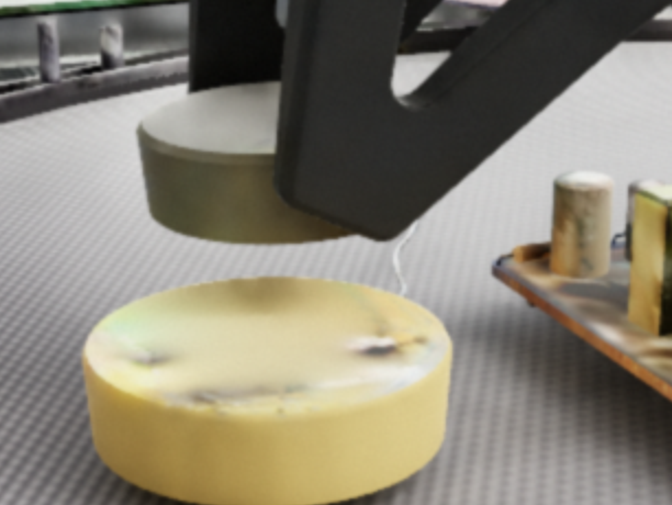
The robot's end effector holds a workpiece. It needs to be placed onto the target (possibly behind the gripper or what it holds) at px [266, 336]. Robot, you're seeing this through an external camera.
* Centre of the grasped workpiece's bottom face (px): (282, 200)
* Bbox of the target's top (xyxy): [82, 273, 450, 414]
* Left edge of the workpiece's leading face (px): (147, 205)
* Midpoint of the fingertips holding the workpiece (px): (279, 177)
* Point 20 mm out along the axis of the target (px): (262, 154)
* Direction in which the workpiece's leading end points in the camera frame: [0.04, 0.93, 0.37]
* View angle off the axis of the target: 68°
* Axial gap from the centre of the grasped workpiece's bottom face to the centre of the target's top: 8.6 mm
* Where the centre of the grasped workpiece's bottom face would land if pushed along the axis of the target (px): (283, 270)
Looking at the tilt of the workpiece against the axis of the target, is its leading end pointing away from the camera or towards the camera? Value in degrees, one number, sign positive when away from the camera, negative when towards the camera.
1
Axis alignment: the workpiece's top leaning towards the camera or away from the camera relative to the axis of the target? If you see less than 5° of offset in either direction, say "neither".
neither
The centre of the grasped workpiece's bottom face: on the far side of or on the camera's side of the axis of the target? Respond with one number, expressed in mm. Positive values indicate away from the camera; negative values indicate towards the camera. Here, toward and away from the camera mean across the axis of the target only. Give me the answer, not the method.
20.7
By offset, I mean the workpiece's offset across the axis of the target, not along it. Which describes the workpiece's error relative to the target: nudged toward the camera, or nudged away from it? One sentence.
It's nudged away from the camera.
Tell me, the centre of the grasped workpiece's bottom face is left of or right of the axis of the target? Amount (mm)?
Right, 2.1 mm
